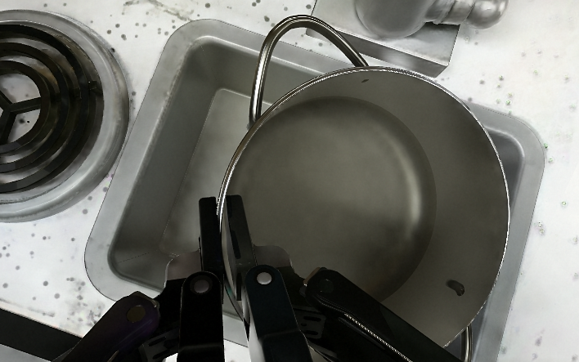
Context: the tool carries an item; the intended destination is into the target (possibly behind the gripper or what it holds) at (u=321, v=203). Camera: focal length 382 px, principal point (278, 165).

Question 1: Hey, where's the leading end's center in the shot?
(326, 203)
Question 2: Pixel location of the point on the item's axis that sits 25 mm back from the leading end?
(343, 211)
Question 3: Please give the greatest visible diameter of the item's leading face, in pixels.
184
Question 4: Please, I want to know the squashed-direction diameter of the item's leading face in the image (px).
173
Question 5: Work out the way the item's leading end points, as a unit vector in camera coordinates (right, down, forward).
[-0.21, -0.05, 0.98]
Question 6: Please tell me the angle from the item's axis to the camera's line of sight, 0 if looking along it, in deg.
21
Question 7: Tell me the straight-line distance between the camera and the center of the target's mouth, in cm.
23.8 cm
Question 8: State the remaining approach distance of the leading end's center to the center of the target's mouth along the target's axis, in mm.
Can't tell exactly from nearly end-on: probably 5 to 30 mm. A look from the side would help.
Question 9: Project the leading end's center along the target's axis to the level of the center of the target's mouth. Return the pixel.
(322, 204)
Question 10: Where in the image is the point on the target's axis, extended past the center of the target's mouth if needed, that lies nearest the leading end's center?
(325, 202)
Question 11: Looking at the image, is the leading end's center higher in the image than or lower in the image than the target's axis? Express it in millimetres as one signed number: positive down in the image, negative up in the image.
+1
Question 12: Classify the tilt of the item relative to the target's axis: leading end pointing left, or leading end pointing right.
left
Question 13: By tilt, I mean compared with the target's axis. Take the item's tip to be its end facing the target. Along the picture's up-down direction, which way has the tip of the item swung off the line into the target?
Upward
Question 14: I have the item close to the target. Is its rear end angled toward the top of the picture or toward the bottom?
Bottom
